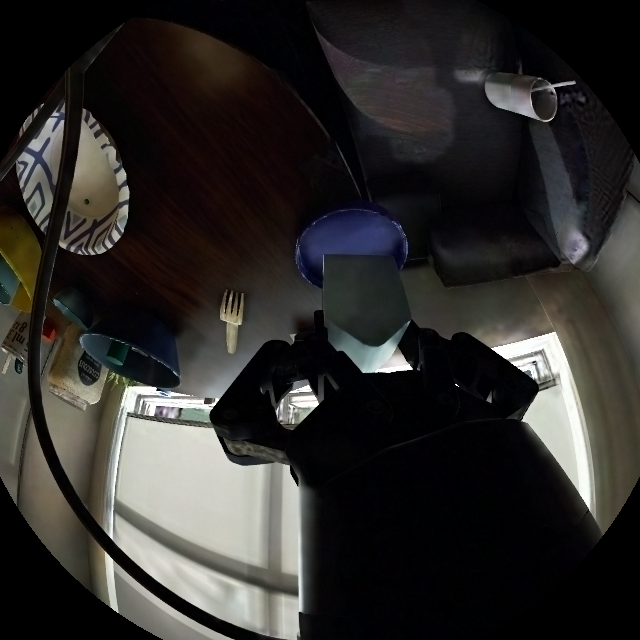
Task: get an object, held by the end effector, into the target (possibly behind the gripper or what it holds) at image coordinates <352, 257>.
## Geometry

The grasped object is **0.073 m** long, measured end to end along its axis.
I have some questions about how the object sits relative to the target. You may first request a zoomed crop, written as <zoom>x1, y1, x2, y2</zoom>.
<zoom>200, 100, 500, 400</zoom>
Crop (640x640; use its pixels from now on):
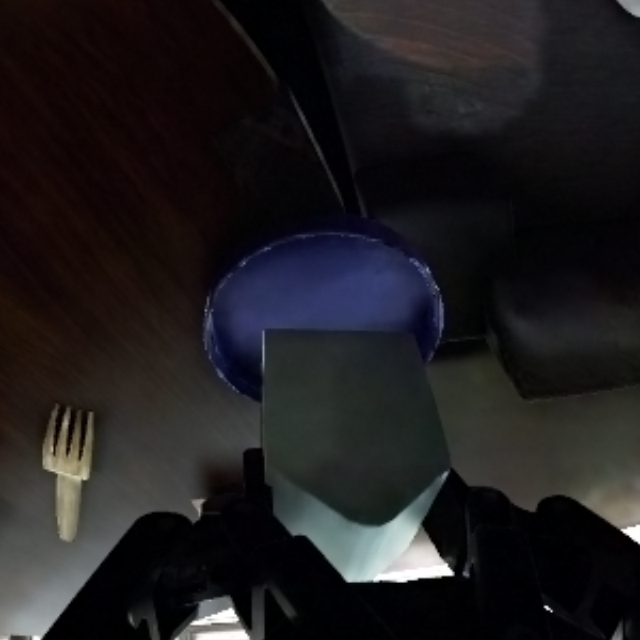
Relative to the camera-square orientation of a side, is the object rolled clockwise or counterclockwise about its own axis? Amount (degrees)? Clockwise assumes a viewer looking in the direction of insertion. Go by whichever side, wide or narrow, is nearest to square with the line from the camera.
13° clockwise
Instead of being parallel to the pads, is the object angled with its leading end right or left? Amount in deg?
1° right
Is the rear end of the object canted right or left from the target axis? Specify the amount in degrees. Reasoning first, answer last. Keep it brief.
Leading end at (331, 382)
50 mm back along its center line: (348, 501)
If it were straight, that would be at (344, 500)
The difference has a component of 3.3 px right
At about 3.29 px/mm, that's 3.3 / 3.29 = 1.0 mm
Its rear end leans asin(1.0 / 50) = 1° that way, so its leading end points left
Final answer: 1° right
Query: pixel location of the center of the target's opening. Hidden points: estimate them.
(325, 335)
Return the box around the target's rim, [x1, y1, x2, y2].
[207, 233, 438, 412]
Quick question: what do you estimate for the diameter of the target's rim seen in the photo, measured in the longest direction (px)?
232
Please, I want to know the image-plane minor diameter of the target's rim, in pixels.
178
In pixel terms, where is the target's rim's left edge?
(210, 351)
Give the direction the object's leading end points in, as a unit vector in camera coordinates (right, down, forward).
[-0.02, -0.82, 0.57]
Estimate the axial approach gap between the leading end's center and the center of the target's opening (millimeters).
21.7
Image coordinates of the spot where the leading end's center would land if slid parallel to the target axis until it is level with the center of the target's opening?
(326, 342)
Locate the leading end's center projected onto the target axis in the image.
(330, 374)
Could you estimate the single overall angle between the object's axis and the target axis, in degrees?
1
